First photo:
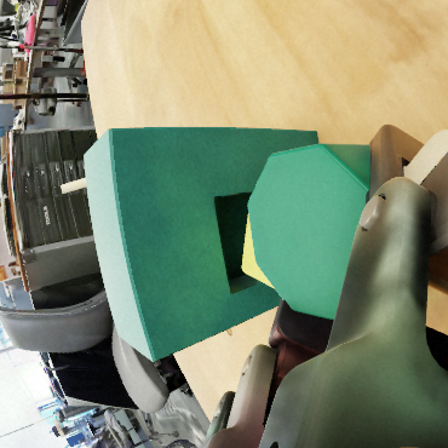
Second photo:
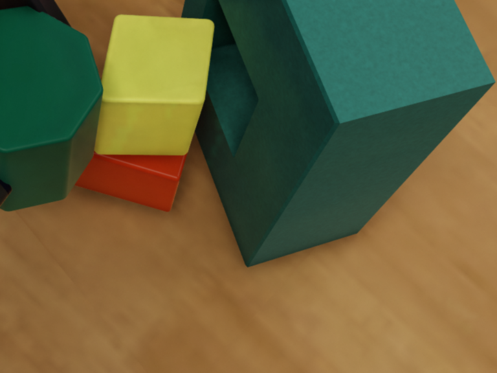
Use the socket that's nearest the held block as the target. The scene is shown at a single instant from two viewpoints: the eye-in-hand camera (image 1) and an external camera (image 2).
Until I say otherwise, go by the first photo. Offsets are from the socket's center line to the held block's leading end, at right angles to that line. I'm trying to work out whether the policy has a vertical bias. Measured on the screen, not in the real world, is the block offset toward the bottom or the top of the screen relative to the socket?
Top

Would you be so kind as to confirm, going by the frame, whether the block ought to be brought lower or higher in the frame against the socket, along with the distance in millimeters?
Lower, 4.6 mm

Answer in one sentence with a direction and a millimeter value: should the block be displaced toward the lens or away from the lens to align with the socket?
It should be displaced 20.4 mm away from the lens.

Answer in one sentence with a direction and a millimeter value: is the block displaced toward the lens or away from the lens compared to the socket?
It is displaced 20.4 mm toward the lens.

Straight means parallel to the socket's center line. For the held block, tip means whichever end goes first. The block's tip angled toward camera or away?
away

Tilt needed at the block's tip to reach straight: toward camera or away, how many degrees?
Toward, 2°

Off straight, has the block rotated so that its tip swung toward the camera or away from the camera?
Away from the camera

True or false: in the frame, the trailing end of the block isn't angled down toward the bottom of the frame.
False

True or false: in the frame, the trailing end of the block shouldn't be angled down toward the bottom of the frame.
True

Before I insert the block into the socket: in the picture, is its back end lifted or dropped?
Dropped
